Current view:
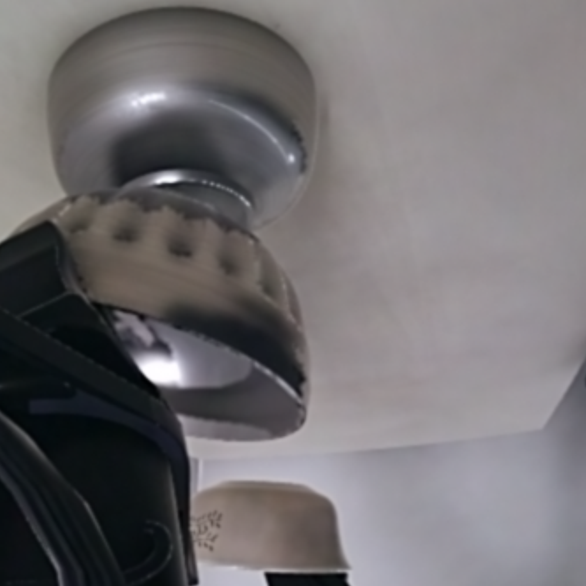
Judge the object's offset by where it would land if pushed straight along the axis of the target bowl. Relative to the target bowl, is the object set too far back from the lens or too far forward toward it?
Too far forward toward the lens, 18 mm.

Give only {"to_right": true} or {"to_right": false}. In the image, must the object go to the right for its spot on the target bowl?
{"to_right": true}

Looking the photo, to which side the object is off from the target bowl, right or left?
Left

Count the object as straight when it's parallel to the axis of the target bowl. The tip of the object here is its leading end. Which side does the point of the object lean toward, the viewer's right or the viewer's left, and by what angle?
The viewer's right, 13°
